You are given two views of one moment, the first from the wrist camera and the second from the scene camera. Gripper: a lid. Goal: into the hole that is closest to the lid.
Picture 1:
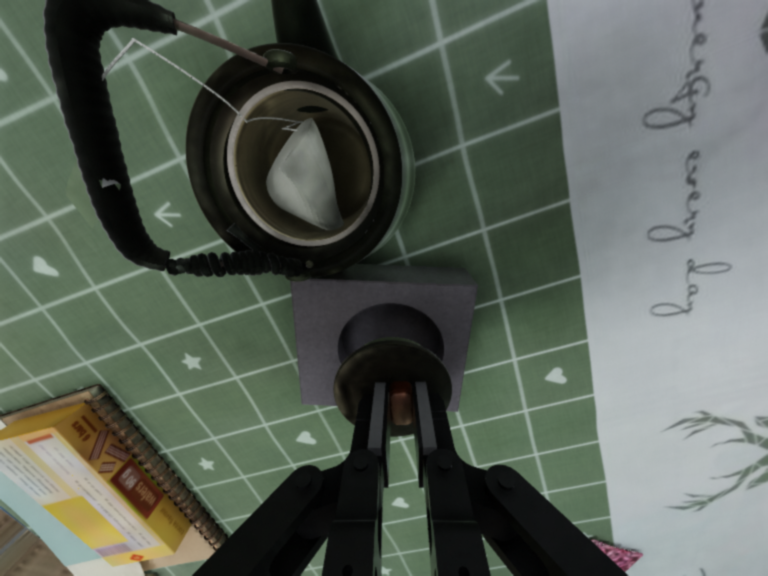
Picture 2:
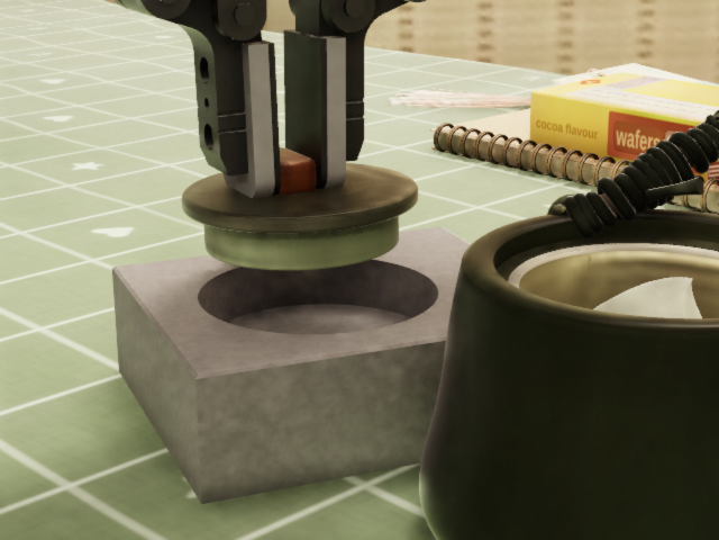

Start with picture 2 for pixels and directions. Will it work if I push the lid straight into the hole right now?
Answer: No. Shift the lid 0.38 cm right and 0.69 cm towards the camera. Then slide it straight in.
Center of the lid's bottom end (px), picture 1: (392, 375)
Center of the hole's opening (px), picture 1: (390, 351)
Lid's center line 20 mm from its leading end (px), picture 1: (392, 403)
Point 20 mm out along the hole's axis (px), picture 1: (390, 374)
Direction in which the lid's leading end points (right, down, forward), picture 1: [0.02, -0.38, 0.92]
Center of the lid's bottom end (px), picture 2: (302, 242)
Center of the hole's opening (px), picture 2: (318, 292)
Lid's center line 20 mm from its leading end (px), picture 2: (298, 165)
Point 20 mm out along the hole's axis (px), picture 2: (316, 215)
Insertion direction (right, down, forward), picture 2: [0.01, 0.95, 0.31]
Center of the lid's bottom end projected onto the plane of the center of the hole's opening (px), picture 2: (303, 283)
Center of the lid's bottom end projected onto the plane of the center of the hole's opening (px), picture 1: (392, 363)
